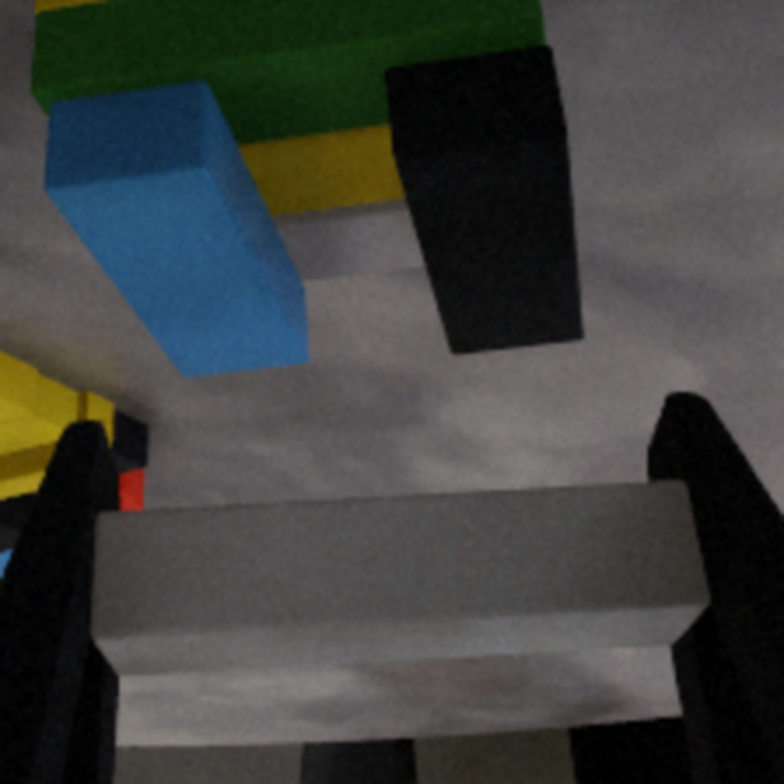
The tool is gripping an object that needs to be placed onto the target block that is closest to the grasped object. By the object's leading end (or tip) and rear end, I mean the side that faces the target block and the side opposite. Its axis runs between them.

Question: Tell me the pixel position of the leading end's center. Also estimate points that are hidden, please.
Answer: (389, 520)
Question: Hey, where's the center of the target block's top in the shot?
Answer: (333, 174)
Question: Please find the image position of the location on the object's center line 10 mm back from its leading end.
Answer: (398, 640)
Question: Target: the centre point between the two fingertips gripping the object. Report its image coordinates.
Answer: (384, 434)
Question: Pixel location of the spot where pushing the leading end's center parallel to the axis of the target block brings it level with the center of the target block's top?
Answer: (360, 152)
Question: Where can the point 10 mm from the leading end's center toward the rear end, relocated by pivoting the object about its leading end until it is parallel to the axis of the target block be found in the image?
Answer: (398, 640)
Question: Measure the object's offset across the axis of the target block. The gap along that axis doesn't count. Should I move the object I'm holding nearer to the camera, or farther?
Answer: I should move it farther.
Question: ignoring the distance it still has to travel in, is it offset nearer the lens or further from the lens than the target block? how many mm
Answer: nearer the lens, 4.5 mm
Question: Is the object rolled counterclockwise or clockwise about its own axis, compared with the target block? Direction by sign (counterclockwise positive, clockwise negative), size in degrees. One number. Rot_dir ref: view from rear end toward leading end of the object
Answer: -9
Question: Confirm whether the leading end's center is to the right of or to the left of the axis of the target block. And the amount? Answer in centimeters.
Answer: 0.31 cm right
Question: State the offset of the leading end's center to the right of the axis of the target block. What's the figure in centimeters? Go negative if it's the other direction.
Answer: 0.31
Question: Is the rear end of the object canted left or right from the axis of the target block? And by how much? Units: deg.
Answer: 0°
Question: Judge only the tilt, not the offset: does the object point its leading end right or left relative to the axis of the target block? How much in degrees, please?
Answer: 0°
